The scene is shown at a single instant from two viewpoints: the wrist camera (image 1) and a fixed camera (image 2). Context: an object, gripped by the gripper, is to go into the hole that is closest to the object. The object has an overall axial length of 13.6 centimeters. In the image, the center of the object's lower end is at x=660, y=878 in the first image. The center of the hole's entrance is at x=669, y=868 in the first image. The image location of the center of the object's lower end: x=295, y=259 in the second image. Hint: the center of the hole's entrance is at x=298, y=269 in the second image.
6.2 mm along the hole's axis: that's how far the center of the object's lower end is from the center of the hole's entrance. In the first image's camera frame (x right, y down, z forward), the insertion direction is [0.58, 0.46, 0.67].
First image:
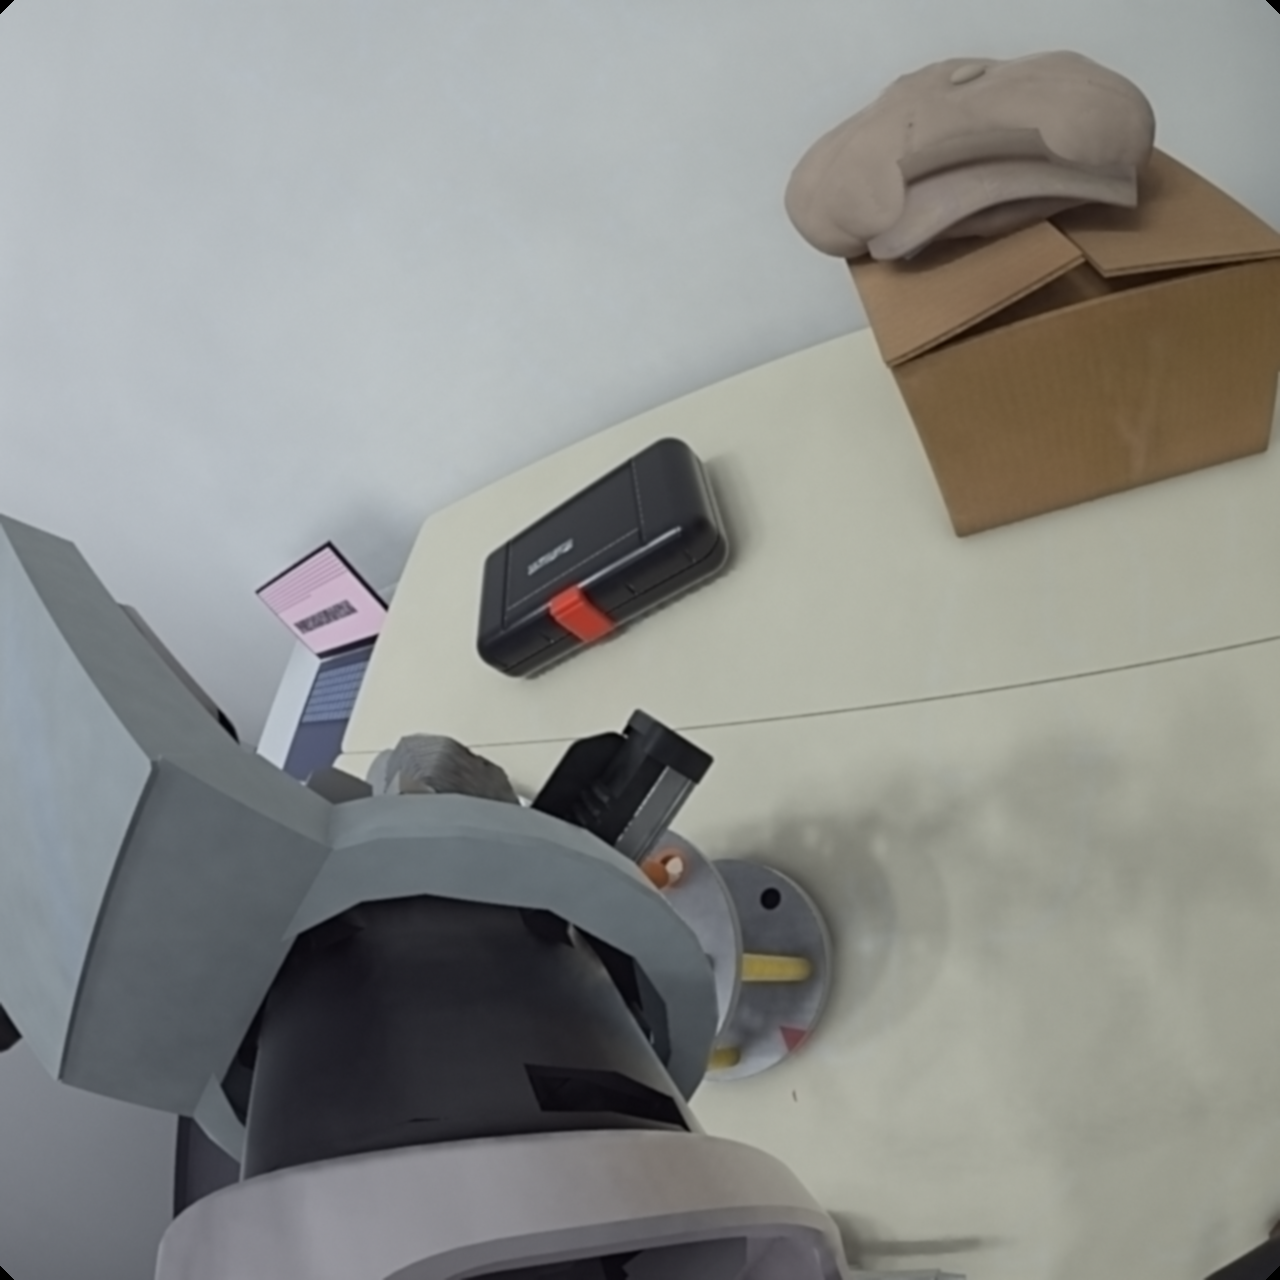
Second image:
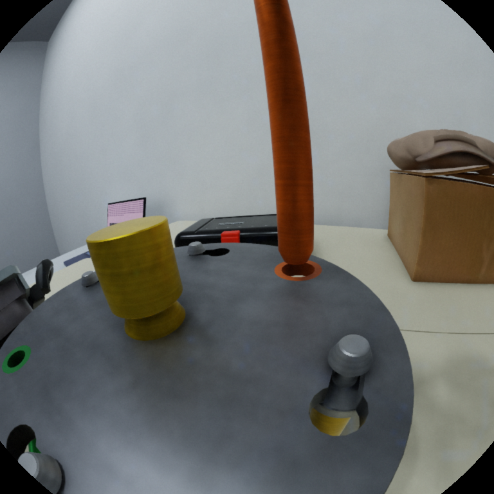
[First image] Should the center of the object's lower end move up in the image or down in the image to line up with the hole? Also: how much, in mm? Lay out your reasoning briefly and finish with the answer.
Leading end at x=660, y=878, hole at x=669, y=868
Gap along the axis ≈ 6.2 mm
Pushed straight in, it lands at x=669, y=880
Its miss has a component of 11.4 px down in the image
Scale that way ≈ 2.32 px/mm
Offset = 11.4 / 2.32 = 4.9 mm
Final answer: up, 4.9 mm

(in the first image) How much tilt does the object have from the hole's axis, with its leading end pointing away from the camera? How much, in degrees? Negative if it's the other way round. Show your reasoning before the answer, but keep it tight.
Leading end at x=660, y=878
50 mm back along its center line: x=583, y=853
If it were straight, that would be at x=582, y=854
The difference has a component of 1.3 px toward the camera
At about 2.08 px/mm, that's 1.3 / 2.08 = 0.6 mm
Its rear end leans asin(0.6 / 50) = 1° that way, so its leading end points away from the camera
Final answer: 1

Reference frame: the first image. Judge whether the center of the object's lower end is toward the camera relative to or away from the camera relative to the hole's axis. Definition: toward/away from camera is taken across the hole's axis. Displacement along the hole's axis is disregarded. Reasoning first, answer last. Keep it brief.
The first image: leading end at x=660, y=878, hole at x=669, y=868
The second image: leading end at x=295, y=259, hole at x=298, y=269
Let g be the gap along the axis, d the offset away from the first image's camera, and s the offset downward in the first image
s ≈ 4.9 mm
In the first image it looks 2.1 mm out along the axis: 0.57 g + 0.82 d - 0.01 s = 2.1
In the second image it looks 3.3 mm out along the axis: 0.9 g + 0.2 d - 0.4 s = 3.3
Solving: g = 6.2 mm, d = -1.7 mm
Final answer: toward

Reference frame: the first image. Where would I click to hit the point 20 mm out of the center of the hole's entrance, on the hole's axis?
x=642, y=860

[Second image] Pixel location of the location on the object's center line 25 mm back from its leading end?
x=294, y=185

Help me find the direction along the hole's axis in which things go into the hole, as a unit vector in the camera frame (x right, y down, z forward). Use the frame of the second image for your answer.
[0.10, 0.94, 0.34]

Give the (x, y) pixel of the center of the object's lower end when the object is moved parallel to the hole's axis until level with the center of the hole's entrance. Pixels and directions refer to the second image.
x=296, y=275

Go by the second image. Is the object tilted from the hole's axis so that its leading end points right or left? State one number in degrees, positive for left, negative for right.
1
